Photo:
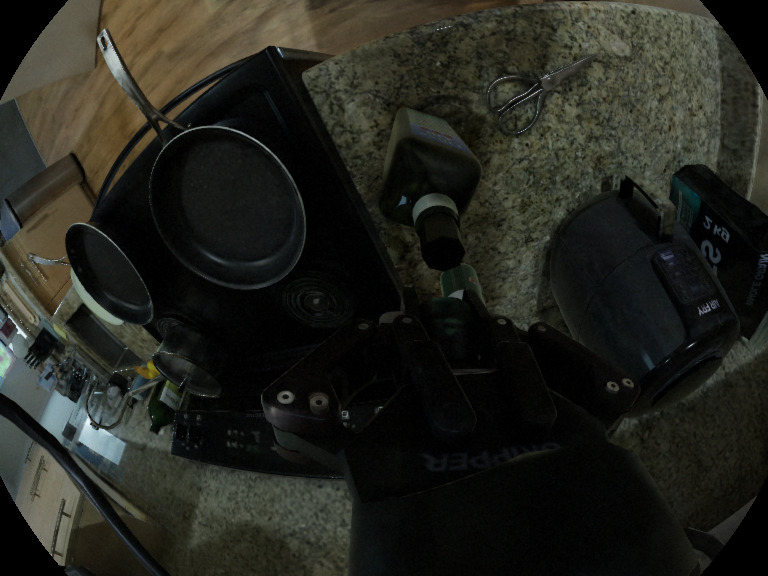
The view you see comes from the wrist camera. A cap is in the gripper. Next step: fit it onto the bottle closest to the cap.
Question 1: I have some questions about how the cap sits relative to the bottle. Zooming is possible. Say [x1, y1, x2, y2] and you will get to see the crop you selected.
[370, 190, 560, 380]
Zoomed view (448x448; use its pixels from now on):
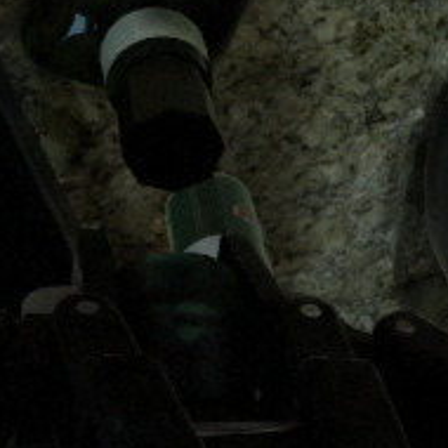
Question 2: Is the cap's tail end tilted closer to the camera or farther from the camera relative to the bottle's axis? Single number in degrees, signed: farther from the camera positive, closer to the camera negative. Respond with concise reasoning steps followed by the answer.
If it were straight, the cap would be seen about 48° from end-on
It's seen about 55° from end-on
Its tail end leans 55 - 48 = 7° farther from the camera, so its leading end points closer to the camera
So: 7
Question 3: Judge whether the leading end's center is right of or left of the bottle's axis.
left
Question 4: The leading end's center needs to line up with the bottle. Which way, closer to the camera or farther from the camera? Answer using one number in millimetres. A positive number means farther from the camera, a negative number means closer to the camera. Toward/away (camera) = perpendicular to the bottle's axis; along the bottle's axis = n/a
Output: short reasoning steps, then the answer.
Leading end at [170, 293], bottle at [173, 151]
Gap along the axis ≈ 30.2 mm
Pushed straight on, it lands at [158, 207]
Its miss has a component of 52.2 px farther from the camera
Scale that way ≈ 3.14 px/mm
Offset = 52.2 / 3.14 = 16.6 mm
So: -16.6
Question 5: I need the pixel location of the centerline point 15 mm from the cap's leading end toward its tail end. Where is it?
[176, 350]
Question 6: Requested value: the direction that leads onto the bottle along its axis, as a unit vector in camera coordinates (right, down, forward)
[0.04, -0.67, 0.74]
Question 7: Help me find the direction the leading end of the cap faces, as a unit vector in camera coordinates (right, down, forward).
[0.02, -0.76, 0.65]
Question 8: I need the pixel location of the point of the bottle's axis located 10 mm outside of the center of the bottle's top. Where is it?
[178, 177]
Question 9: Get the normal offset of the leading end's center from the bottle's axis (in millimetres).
17.7
